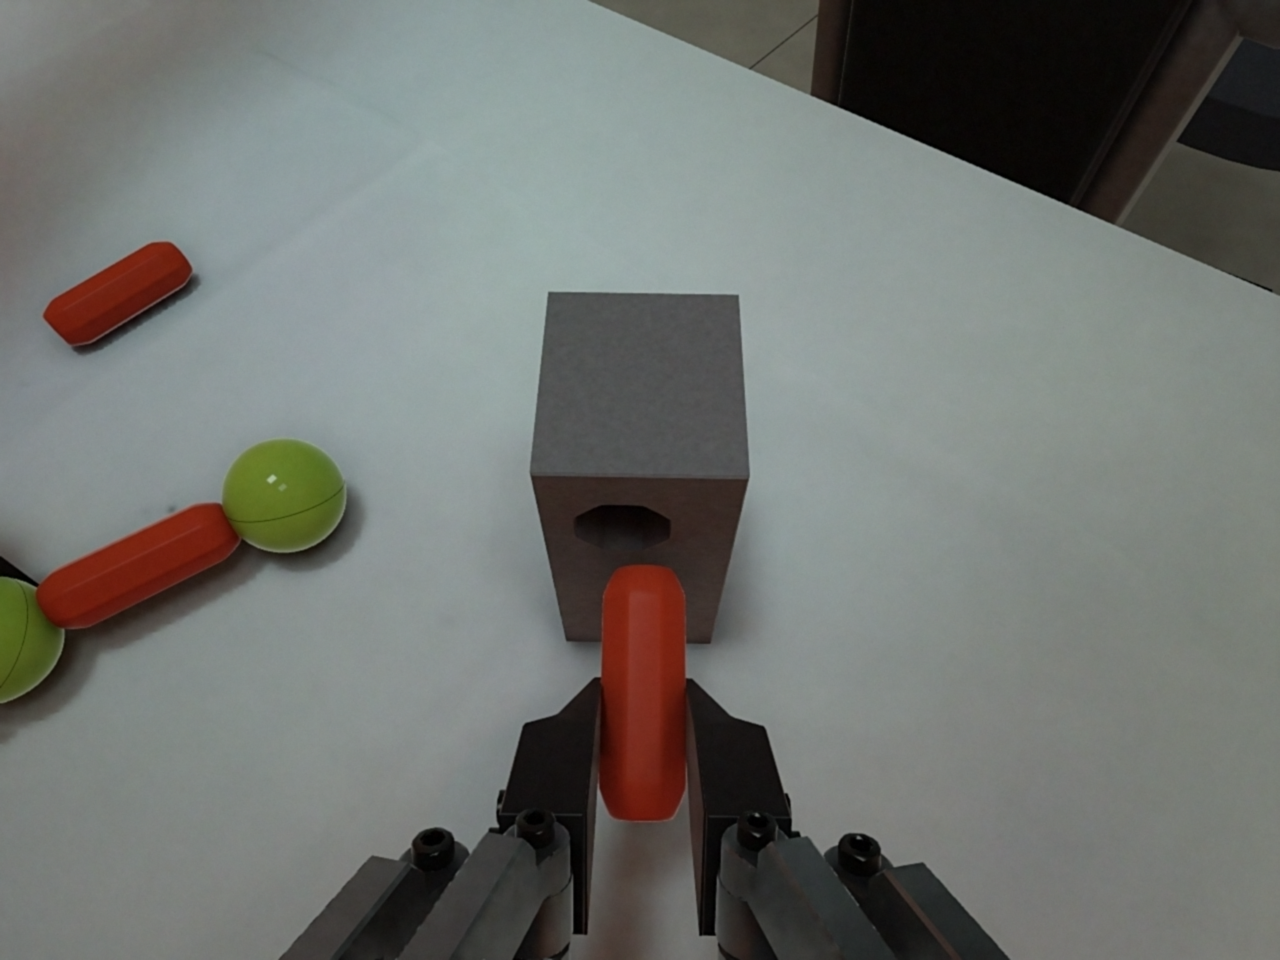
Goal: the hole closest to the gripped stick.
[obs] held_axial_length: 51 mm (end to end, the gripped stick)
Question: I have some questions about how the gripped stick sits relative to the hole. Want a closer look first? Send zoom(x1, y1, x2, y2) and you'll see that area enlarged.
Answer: zoom(350, 470, 780, 900)
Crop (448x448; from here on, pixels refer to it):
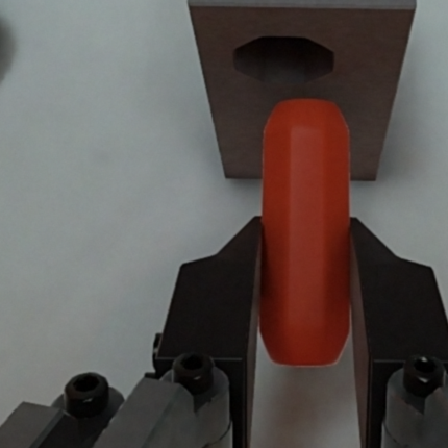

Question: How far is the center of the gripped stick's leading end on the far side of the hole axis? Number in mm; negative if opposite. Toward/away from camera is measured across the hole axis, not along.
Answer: 5.9

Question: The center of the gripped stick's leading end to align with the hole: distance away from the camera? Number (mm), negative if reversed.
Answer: -5.9

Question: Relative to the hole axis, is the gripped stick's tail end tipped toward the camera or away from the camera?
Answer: away

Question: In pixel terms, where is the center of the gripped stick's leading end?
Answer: (306, 104)

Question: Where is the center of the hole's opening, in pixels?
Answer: (283, 61)

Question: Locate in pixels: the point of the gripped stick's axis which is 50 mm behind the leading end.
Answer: (304, 359)

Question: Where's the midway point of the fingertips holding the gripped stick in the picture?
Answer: (305, 226)

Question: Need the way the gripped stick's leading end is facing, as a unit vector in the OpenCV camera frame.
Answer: [0.01, -0.95, 0.32]

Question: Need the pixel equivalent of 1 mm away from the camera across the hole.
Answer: 2.2

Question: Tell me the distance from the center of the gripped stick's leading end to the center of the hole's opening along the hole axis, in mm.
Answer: 7.1 mm

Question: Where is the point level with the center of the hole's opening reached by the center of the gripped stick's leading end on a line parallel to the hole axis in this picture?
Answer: (307, 74)

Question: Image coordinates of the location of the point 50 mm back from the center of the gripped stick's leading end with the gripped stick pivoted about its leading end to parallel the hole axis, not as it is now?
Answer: (302, 357)

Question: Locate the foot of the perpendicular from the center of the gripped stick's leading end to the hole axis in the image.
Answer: (282, 91)
